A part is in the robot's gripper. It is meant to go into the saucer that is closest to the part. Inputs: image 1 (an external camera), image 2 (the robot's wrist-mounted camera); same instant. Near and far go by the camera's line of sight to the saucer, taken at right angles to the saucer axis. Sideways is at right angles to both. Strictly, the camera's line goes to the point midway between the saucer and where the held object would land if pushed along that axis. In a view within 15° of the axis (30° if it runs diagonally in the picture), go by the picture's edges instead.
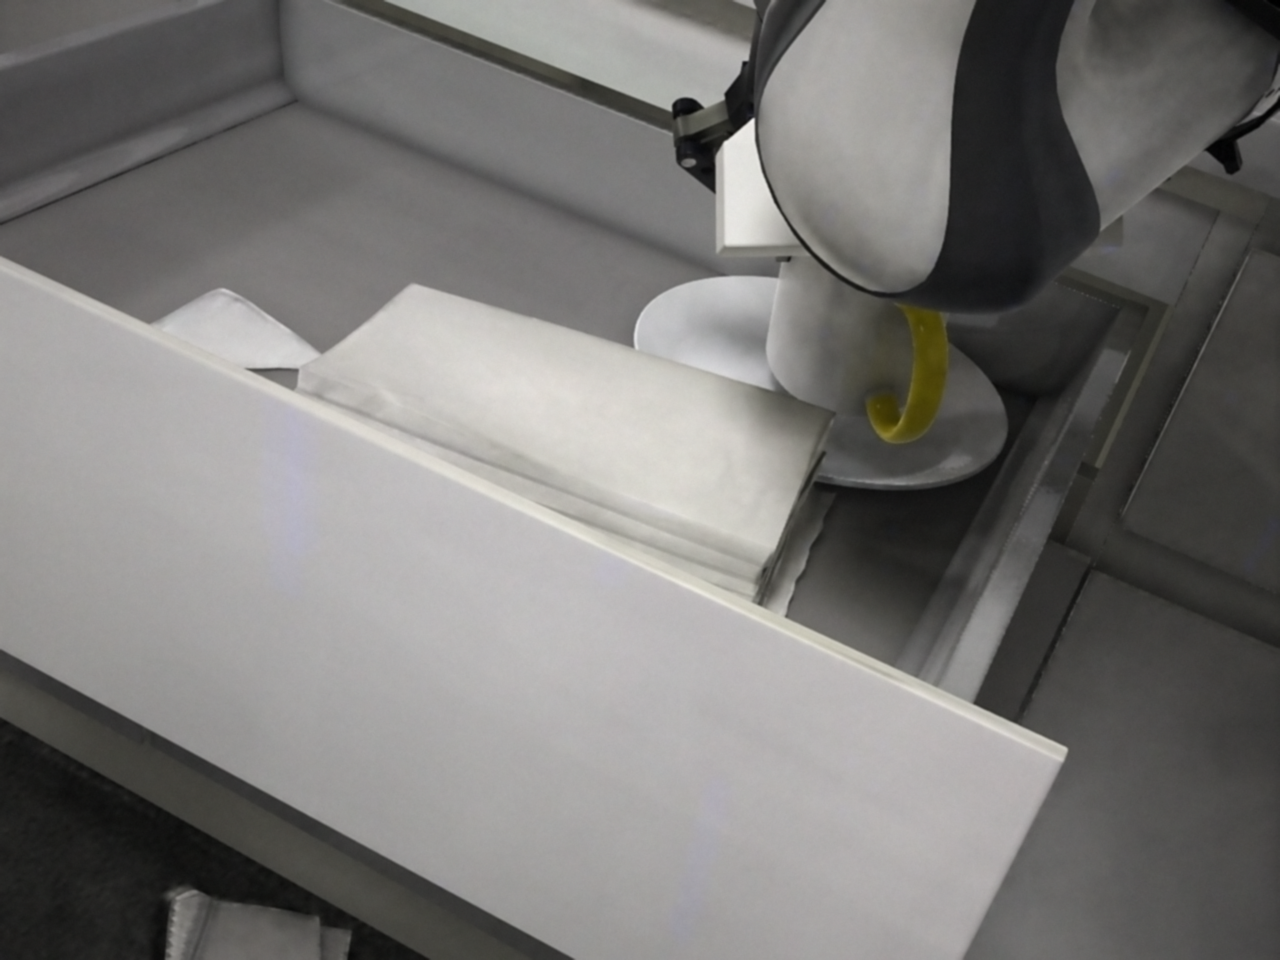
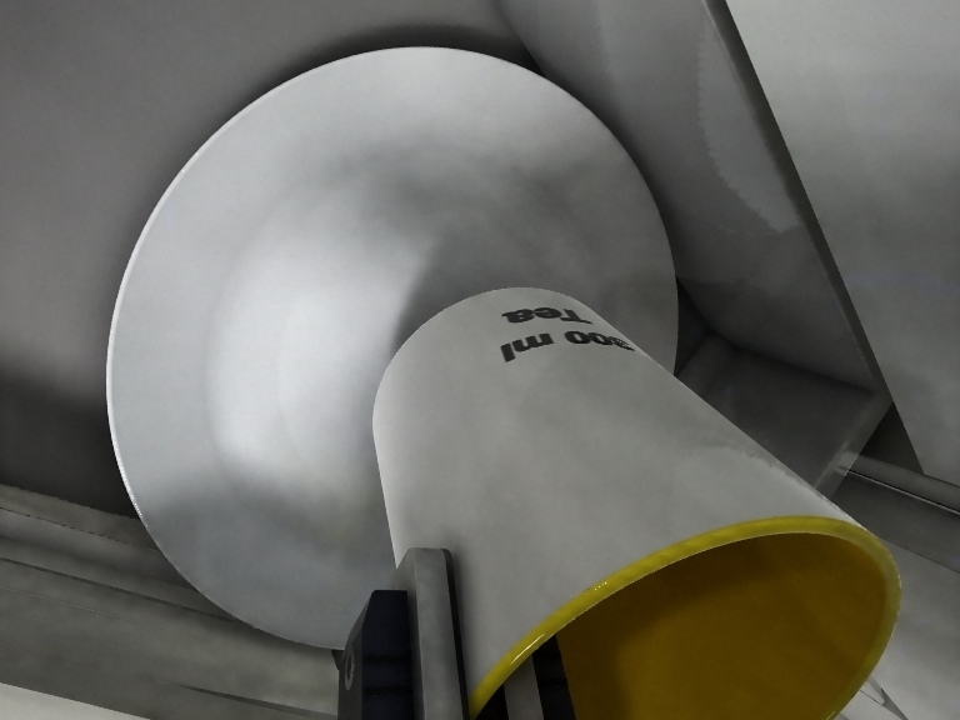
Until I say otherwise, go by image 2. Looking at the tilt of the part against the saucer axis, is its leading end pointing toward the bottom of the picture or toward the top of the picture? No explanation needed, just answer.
Up
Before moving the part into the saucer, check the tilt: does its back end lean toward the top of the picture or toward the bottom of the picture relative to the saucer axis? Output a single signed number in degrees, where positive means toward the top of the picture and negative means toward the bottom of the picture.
-17.1
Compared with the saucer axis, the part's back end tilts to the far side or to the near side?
Near side
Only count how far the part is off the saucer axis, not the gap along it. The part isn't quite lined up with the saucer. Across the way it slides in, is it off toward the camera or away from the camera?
away
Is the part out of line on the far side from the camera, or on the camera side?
On the far side from the camera, 9.3 mm.
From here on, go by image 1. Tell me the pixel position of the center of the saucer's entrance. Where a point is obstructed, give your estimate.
(822, 371)
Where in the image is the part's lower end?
(847, 358)
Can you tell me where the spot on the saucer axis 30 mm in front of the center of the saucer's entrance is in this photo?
(839, 319)
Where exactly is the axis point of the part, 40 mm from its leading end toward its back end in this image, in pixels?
(862, 299)
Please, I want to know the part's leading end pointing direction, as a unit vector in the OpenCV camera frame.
[-0.08, 0.63, 0.77]
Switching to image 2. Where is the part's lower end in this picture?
(503, 408)
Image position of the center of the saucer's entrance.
(466, 379)
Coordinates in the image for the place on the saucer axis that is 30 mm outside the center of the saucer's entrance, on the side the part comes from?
(517, 407)
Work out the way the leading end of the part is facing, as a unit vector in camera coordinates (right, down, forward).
[-0.27, -0.45, 0.85]
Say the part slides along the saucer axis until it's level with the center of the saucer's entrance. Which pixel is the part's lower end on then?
(484, 397)
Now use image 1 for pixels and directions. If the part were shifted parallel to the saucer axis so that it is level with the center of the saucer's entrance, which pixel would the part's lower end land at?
(840, 379)
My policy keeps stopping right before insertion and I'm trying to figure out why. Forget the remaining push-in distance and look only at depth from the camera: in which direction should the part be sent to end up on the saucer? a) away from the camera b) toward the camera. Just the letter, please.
a
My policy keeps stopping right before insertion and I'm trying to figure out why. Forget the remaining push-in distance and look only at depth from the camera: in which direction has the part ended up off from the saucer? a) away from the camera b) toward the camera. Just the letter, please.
b
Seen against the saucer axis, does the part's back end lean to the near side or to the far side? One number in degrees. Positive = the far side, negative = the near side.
-17.1
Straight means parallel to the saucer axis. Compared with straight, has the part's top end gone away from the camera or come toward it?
Toward
